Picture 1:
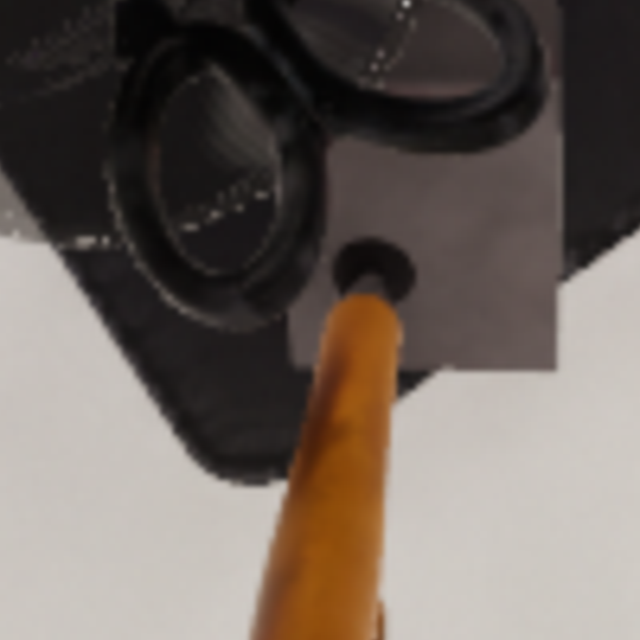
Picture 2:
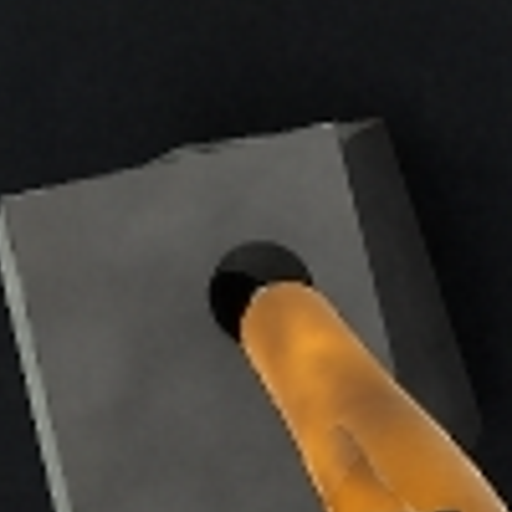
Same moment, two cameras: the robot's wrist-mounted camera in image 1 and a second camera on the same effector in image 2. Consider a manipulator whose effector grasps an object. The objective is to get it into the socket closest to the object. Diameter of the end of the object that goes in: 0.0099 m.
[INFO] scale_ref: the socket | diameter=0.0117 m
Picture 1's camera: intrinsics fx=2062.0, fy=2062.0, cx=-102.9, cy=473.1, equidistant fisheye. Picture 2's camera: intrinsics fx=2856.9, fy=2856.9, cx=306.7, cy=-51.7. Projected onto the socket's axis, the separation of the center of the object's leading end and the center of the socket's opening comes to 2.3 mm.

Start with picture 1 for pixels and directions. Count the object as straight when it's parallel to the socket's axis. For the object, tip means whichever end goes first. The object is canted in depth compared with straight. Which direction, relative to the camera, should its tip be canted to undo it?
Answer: Toward the camera
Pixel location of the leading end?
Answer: (370, 280)
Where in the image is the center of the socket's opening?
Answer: (373, 273)
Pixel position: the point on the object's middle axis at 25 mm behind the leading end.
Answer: (360, 351)
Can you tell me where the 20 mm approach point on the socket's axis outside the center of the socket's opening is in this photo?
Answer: (360, 363)
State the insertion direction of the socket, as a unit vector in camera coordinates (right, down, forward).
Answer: [0.26, -0.66, 0.71]
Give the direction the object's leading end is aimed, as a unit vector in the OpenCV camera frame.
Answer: [0.26, -0.44, 0.86]
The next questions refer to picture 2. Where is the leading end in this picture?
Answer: (266, 296)
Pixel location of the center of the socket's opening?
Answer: (261, 294)
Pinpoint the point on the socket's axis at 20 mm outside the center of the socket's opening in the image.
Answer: (281, 278)
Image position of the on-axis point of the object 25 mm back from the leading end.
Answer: (297, 342)
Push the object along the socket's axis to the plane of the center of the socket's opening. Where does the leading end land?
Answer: (264, 298)
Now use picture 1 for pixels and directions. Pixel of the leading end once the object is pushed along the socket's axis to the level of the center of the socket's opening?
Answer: (371, 270)
